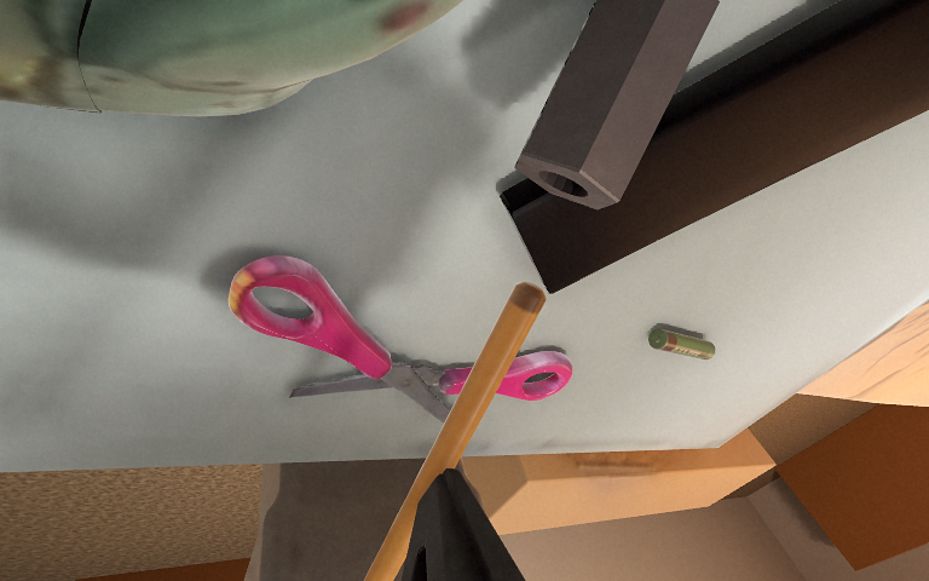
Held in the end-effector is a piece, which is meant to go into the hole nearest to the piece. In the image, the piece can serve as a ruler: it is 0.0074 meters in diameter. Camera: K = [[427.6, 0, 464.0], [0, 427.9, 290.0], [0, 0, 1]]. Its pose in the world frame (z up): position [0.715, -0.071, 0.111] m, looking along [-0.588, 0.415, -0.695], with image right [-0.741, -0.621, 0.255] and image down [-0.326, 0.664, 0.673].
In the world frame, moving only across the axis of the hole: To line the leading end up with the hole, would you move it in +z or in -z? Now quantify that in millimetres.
-z, 1.2 mm
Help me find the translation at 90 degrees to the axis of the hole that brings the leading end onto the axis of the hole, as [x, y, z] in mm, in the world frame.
[4.4, 0.6, -1.2]
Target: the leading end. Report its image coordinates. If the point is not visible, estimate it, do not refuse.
[533, 286]
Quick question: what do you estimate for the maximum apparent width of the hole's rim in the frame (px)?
54 px
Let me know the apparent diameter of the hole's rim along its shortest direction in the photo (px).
14 px
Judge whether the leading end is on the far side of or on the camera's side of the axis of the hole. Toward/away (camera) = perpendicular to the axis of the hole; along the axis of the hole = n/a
Far side
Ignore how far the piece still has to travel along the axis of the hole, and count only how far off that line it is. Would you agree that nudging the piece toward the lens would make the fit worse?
No
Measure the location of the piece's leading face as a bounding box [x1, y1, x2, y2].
[518, 278, 549, 295]
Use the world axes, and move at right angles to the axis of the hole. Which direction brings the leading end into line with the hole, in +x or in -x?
+x
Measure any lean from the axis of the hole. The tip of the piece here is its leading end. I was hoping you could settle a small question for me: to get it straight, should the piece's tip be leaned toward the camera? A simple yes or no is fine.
No
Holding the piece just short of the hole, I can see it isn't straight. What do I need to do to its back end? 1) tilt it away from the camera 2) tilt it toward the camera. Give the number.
2
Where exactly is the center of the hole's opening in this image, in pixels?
[562, 184]
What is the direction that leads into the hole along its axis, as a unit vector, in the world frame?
[0.00, -0.89, -0.45]
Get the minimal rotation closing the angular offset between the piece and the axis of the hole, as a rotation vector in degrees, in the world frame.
[12, 4, -8]
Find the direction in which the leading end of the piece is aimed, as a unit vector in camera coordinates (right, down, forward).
[0.40, -0.86, -0.31]
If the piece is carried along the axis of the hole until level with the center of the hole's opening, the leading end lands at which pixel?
[579, 194]
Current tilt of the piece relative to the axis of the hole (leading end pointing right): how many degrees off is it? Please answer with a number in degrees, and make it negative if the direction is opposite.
+1
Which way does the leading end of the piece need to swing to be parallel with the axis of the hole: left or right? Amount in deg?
Left, 1°
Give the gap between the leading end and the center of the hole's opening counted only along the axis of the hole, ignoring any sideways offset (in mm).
22.0 mm
